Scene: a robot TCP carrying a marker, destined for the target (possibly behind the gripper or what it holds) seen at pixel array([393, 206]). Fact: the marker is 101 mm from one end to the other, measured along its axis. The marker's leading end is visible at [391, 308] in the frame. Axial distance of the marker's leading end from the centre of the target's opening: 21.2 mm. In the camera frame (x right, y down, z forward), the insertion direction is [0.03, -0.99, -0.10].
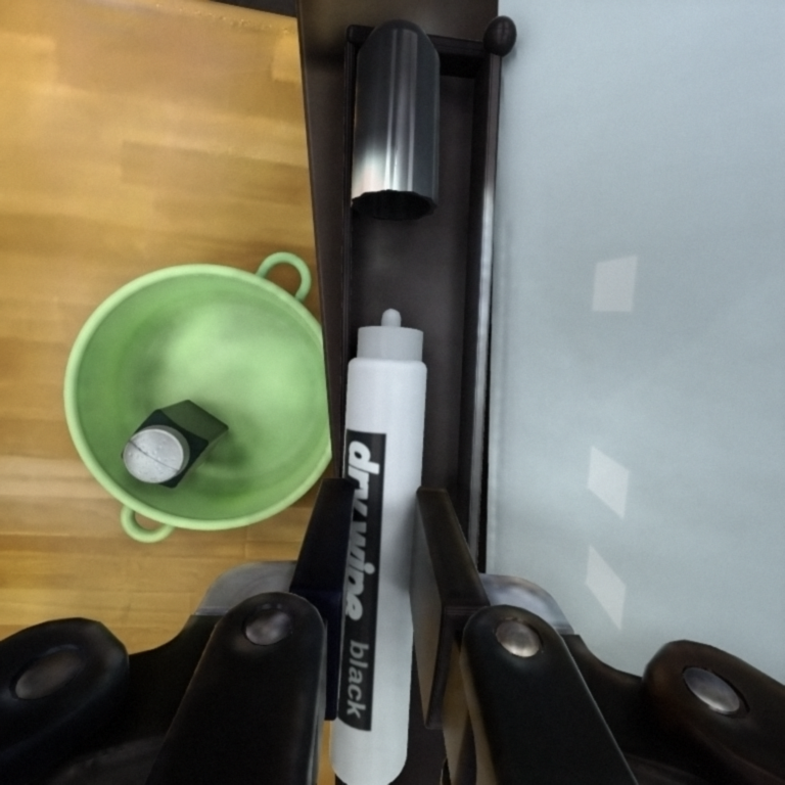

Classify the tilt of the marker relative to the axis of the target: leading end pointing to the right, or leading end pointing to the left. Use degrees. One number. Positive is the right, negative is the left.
1

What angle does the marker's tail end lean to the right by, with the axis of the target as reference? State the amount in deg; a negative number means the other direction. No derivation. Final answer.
-1

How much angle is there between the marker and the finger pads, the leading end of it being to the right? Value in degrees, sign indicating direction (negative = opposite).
-1

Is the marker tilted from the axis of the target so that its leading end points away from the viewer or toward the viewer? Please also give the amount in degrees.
5° away

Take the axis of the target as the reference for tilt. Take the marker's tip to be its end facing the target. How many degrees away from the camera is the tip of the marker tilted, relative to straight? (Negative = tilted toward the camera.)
5°

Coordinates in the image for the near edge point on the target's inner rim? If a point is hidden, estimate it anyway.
[394, 192]

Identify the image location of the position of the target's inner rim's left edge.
[356, 205]

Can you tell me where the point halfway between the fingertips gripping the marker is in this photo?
[380, 523]

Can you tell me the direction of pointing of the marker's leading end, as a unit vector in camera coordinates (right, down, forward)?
[0.05, -1.00, -0.01]

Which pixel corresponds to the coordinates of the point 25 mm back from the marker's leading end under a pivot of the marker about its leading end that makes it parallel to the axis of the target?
[388, 419]

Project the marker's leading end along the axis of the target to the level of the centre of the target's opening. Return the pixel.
[395, 209]
